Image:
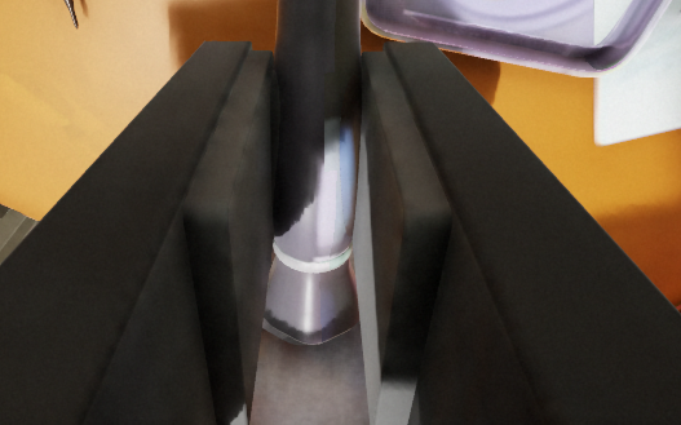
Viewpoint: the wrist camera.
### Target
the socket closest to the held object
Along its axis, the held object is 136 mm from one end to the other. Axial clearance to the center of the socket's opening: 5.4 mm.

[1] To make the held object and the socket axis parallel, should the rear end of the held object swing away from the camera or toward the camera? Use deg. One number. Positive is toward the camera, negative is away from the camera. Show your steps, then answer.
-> If it were straight, the held object would be seen about 37° from end-on
It's seen about 41° from end-on
Its rear end leans 41 - 37 = 4° away from the camera, so its leading end points toward the camera
So: +4
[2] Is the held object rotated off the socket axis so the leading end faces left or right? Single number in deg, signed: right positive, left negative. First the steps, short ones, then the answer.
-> Leading end at (311, 306)
50 mm back along its center line: (317, 26)
If it were straight, that would be at (318, 34)
The difference has a component of 0.9 px left
At about 8.44 px/mm, that's 0.9 / 8.44 = 0.1 mm
Its rear end leans asin(0.1 / 50) = 0° that way
So: 0
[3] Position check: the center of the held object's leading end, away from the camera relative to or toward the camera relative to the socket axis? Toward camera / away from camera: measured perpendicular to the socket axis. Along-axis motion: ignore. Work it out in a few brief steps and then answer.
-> Leading end at (311, 306), socket at (301, 300)
Gap along the axis ≈ 5.4 mm
Pushed straight in, it lands at (310, 324)
Its miss has a component of 24.5 px toward the camera
Scale that way ≈ 4.39 px/mm
Offset = 24.5 / 4.39 = 5.6 mm
So: Toward
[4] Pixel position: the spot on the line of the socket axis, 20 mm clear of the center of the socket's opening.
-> (301, 225)
